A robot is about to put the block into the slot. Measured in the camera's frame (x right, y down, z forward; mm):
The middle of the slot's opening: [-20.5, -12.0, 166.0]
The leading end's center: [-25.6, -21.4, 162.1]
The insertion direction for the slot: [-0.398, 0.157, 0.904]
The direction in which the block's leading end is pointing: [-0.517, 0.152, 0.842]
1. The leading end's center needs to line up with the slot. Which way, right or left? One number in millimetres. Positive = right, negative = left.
6.9
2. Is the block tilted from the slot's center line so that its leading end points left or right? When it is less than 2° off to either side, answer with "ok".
left
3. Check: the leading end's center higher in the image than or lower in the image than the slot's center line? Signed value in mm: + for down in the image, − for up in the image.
-8.6
